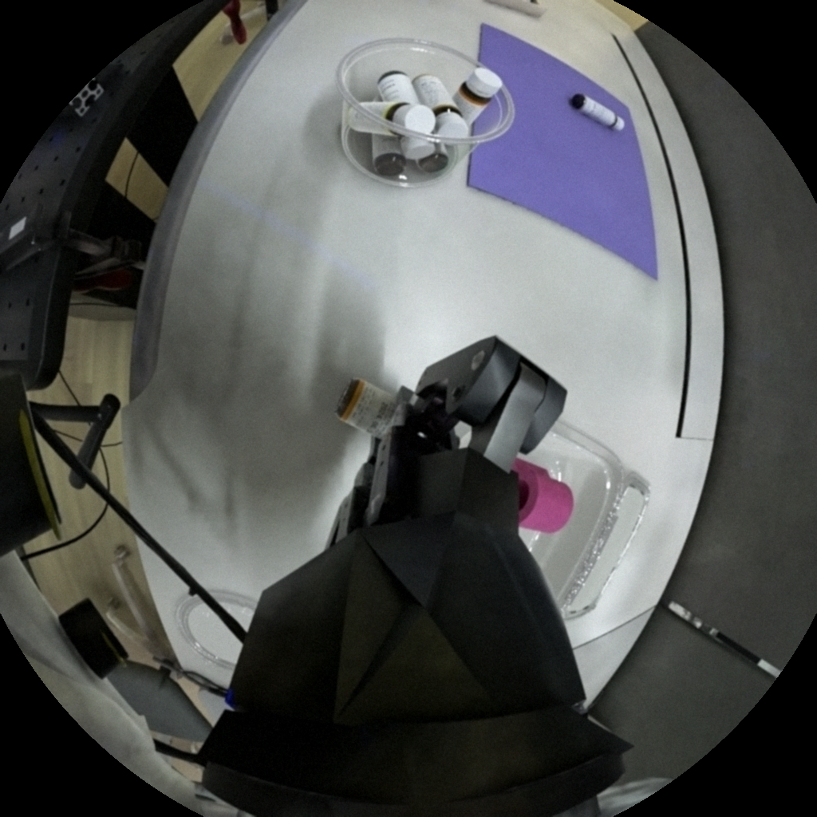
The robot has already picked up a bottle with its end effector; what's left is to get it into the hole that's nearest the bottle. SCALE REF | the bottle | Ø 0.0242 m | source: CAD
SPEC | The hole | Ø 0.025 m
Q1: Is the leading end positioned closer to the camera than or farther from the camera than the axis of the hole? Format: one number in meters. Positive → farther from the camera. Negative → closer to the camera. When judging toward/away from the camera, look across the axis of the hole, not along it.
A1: -0.011
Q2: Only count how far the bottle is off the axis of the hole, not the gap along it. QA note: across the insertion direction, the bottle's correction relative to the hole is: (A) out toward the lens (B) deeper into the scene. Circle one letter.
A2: B
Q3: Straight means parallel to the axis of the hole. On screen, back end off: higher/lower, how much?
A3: Higher, 4.7°
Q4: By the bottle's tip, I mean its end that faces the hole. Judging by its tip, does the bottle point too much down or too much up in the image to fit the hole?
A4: down
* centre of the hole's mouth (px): (516, 496)
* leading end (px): (450, 449)
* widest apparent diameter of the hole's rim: 35 px
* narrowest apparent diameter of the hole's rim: 22 px
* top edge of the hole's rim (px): (522, 479)
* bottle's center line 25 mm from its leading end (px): (415, 431)
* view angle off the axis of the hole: 50.0°
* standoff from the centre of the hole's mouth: 0.069 m
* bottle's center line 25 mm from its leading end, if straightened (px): (413, 434)
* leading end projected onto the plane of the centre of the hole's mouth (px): (533, 480)
